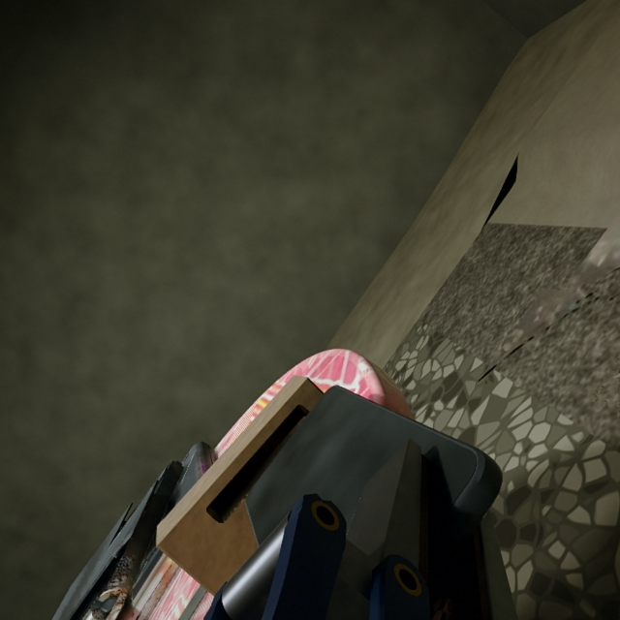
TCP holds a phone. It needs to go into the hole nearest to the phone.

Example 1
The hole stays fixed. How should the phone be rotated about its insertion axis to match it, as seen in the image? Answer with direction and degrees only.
clockwise 5.1 degrees

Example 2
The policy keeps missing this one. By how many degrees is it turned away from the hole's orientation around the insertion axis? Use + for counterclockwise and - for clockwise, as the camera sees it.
5.1°

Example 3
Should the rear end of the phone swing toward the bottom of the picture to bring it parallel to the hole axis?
no

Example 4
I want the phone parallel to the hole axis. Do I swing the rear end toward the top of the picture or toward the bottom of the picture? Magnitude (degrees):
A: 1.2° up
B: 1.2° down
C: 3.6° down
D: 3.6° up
D

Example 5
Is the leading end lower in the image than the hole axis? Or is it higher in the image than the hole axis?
higher

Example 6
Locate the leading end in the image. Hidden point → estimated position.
(294, 443)

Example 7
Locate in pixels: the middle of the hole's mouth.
(261, 462)

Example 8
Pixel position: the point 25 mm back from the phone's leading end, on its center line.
(303, 455)

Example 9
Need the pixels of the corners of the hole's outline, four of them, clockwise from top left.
(300, 402), (315, 417), (221, 525), (204, 510)

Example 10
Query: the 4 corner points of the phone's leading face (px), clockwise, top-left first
(327, 387), (339, 397), (259, 501), (247, 492)

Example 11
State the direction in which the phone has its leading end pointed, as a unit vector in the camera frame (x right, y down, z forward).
[-0.21, 0.02, 0.98]

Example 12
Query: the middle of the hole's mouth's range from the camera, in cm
33.0 cm

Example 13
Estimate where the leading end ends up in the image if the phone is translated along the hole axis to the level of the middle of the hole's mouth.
(280, 434)

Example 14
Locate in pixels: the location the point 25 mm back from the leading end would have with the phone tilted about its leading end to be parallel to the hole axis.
(305, 451)
